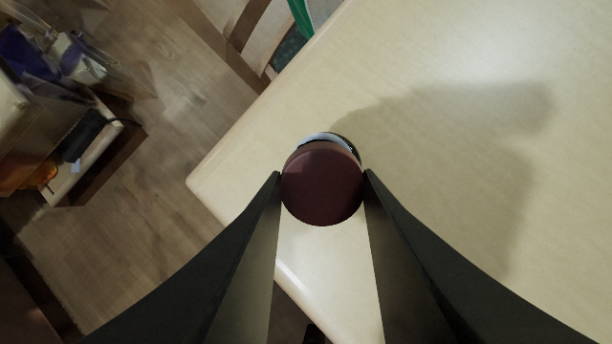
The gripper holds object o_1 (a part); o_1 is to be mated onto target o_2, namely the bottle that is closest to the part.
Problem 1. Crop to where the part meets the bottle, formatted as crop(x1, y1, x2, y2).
crop(240, 100, 440, 300)
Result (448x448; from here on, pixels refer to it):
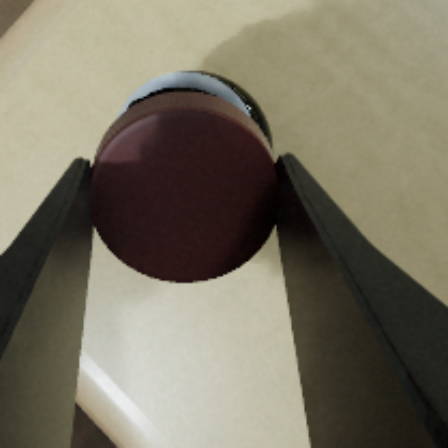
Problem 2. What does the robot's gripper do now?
Tilt the part's tail end 6° left and 25° toward the top of the picture, pivoting on its leading end. Move the part 1.8 mm left and 9.3 mm toward the top of the picture. Then guide it straight on.
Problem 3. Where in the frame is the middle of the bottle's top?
(181, 143)
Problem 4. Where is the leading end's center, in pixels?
(183, 179)
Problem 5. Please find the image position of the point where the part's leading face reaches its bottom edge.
(183, 258)
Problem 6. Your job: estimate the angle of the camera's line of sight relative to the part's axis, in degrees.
23°
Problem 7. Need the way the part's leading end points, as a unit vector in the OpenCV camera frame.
[0.05, -0.36, 0.93]
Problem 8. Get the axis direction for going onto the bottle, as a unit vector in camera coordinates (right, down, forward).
[0.16, 0.06, 0.98]
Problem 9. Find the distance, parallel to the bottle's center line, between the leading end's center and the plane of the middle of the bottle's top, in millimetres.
Hard to tell when looking along the axis: about 6 to 21 mm. A look from the side would settle it.
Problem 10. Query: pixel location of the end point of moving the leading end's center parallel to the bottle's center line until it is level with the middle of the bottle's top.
(189, 181)
